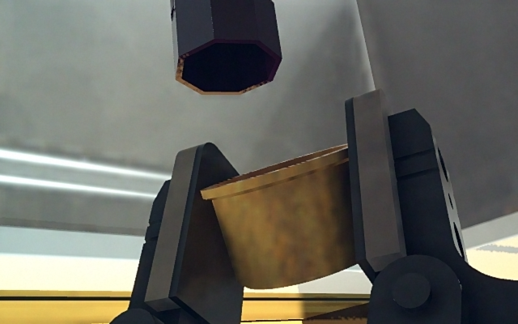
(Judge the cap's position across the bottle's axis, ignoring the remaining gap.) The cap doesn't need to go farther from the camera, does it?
Yes, it does.
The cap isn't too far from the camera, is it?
No, it isn't.
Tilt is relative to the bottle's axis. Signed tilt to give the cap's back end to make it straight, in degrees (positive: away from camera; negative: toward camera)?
-23°
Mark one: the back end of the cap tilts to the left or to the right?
right
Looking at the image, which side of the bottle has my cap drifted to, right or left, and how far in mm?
Right, 8.9 mm
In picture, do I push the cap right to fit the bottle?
No
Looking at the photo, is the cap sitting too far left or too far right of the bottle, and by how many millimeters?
Too far right, 8.9 mm
